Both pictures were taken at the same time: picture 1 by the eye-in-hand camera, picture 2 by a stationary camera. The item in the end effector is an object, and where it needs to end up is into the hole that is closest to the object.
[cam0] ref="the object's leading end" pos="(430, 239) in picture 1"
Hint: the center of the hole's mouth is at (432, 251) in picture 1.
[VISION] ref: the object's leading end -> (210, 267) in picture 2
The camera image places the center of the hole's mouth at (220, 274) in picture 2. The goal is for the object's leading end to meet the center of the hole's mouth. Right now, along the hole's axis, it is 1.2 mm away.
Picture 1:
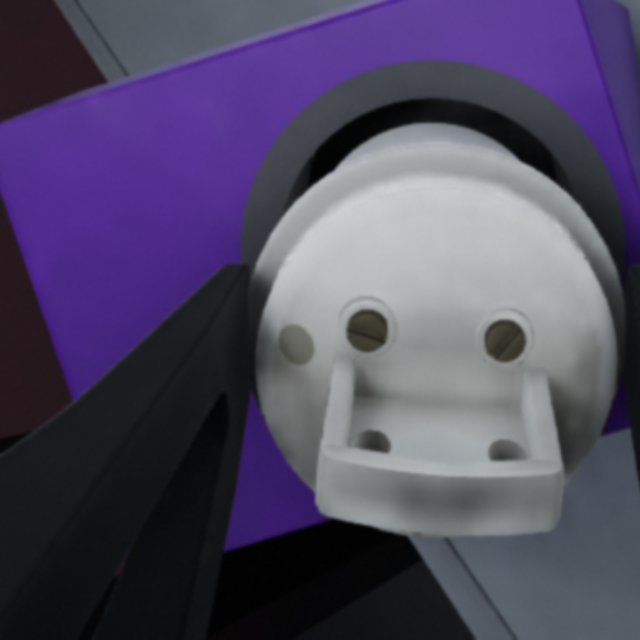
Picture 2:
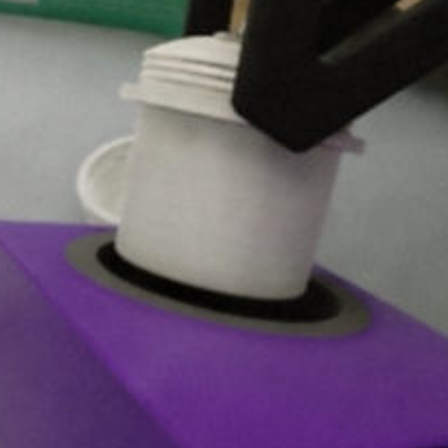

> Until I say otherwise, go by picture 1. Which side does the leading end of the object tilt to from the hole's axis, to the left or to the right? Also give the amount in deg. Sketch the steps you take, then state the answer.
Leading end at (430, 239)
50 mm back along its center line: (439, 416)
If it were straight, that would be at (429, 405)
The difference has a component of 10.4 px to the right
At about 9.47 px/mm, that's 10.4 / 9.47 = 1.1 mm
Its rear end leans asin(1.1 / 50) = 1° that way, so its leading end points to the left
Answer: Left, 1 deg
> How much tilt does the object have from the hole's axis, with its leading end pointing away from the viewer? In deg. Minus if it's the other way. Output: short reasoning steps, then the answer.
Leading end at (430, 239)
50 mm back along its center line: (439, 416)
If it were straight, that would be at (429, 405)
The difference has a component of 11.5 px away from the viewer
At about 9.23 px/mm, that's 11.5 / 9.23 = 1.2 mm
Its rear end leans asin(1.2 / 50) = 1° that way, so its leading end points toward the viewer
Answer: -1
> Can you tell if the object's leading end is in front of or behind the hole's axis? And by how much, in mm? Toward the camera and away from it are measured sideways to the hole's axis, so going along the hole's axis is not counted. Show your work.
Picture 1: leading end at (430, 239), hole at (432, 251)
Picture 2: leading end at (210, 267), hole at (220, 274)
Let g be the gap along the axis, d the offset away from picture 1's camera, and s the offset to the right in picture 1
s ≈ -0.3 mm
In picture 1 it looks -2.0 mm out along the axis: 0.35 g + 0.94 d = -2.0
In picture 2 it looks 0.9 mm out along the axis: 0.97 g + 0.07 d + 0.23 s = 0.9
Solving: g = 1.2 mm, d = -2.6 mm
Answer: In front, 2.6 mm
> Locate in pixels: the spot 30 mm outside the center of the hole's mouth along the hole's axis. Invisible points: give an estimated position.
(432, 334)
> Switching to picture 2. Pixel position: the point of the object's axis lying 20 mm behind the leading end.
(231, 172)
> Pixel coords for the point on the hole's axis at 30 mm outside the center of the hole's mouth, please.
(250, 132)
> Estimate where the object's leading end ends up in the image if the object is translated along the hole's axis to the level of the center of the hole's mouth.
(208, 273)
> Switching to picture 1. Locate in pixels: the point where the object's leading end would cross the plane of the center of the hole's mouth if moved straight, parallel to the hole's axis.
(430, 236)
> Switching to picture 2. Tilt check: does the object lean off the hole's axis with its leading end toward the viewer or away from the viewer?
Toward
